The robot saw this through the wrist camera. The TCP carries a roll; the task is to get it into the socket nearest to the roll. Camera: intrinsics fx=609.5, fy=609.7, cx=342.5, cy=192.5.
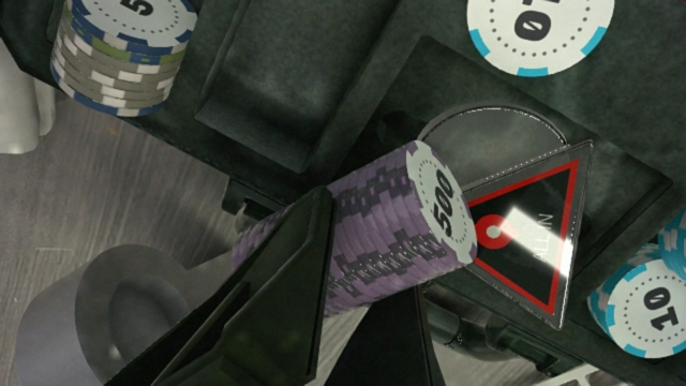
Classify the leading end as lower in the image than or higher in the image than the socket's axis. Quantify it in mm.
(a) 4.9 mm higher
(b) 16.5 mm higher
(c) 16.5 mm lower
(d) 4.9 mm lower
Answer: d
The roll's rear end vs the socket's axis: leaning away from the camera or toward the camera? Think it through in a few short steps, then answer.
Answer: If it were straight, the roll would be seen about 56° from end-on
It's seen about 53° from end-on
Its rear end leans 56 - 53 = 3° toward the camera, so its leading end points away from the camera
Answer: toward
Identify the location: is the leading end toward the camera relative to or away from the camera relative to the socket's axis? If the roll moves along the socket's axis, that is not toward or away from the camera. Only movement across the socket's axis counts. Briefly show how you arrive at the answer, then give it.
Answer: Leading end at (273, 279), socket at (154, 324)
Gap along the axis ≈ 64.6 mm
Pushed straight in, it lands at (146, 342)
Its miss has a component of 15.1 px toward the camera
Scale that way ≈ 1.97 px/mm
Offset = 15.1 / 1.97 = 7.7 mm
Answer: toward
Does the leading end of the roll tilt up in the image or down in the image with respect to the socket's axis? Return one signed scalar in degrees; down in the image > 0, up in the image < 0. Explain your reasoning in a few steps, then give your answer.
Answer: Leading end at (273, 279)
50 mm back along its center line: (395, 222)
If it were straight, that would be at (396, 217)
The difference has a component of 3.9 px down in the image
At about 3.31 px/mm, that's 3.9 / 3.31 = 1.2 mm
Its rear end leans asin(1.2 / 50) = 1° that way, so its leading end points up in the image
Answer: -1
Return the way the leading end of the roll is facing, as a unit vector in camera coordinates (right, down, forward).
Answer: [-0.79, 0.41, 0.46]
